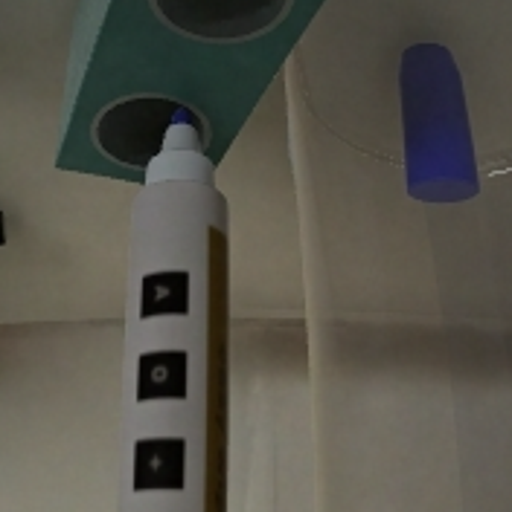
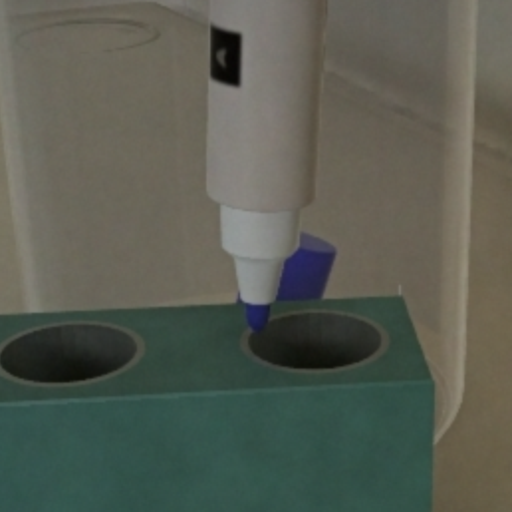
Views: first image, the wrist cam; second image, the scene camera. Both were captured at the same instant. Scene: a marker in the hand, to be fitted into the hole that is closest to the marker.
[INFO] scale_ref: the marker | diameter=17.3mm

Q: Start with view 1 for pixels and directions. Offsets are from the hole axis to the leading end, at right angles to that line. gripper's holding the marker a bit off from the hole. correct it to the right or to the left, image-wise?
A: to the left
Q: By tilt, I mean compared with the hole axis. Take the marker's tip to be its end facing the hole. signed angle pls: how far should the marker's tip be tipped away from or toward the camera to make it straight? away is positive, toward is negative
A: +4.0°
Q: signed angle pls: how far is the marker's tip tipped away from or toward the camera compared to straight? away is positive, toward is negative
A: -4.0°
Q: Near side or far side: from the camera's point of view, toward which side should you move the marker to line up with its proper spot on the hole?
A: Far side
